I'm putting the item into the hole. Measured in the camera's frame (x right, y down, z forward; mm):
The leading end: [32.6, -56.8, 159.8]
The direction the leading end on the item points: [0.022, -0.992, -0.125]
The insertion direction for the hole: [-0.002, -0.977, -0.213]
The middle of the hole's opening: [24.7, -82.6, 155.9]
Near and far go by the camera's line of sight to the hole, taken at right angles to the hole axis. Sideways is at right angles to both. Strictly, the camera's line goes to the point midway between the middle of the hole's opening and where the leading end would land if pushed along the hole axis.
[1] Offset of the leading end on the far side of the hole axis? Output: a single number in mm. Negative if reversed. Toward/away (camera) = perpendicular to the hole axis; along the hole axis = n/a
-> -0.3

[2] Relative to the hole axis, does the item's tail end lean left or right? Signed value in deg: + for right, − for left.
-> 0

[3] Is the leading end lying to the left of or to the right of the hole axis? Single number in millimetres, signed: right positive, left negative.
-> +8.0

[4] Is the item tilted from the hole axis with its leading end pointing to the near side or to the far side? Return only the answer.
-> far side
